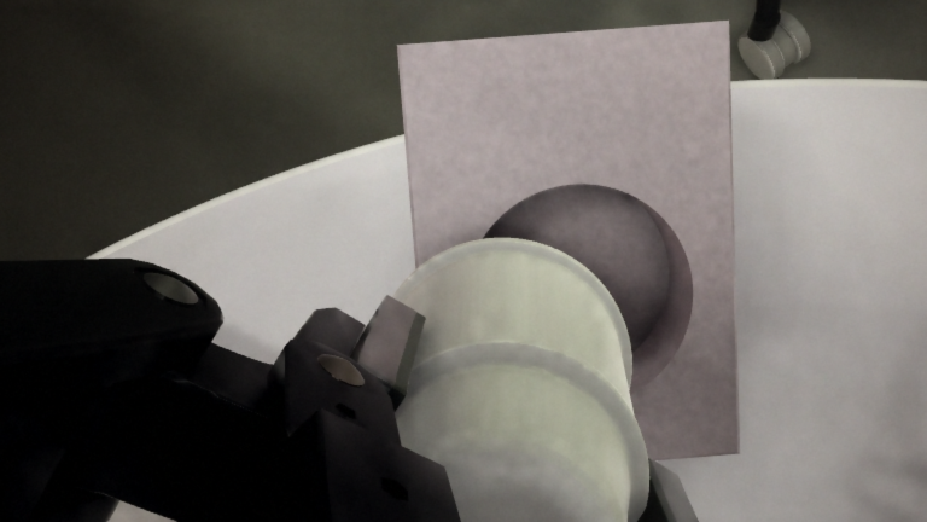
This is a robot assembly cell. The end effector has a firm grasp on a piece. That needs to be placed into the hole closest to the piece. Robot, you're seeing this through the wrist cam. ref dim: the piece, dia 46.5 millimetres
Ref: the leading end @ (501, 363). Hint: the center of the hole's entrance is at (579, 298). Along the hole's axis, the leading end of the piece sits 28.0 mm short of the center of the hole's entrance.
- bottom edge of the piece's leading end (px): (501, 482)
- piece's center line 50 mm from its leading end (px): (501, 478)
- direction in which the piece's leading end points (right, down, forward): [0.04, -0.21, 0.98]
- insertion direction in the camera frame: [-0.03, -0.18, 0.98]
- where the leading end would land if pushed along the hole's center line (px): (492, 326)
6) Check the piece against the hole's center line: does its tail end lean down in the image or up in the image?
down
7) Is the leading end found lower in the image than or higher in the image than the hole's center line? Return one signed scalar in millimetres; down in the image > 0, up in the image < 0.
6
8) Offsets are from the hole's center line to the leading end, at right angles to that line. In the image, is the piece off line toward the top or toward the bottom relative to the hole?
Toward the bottom
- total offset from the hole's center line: 19 mm
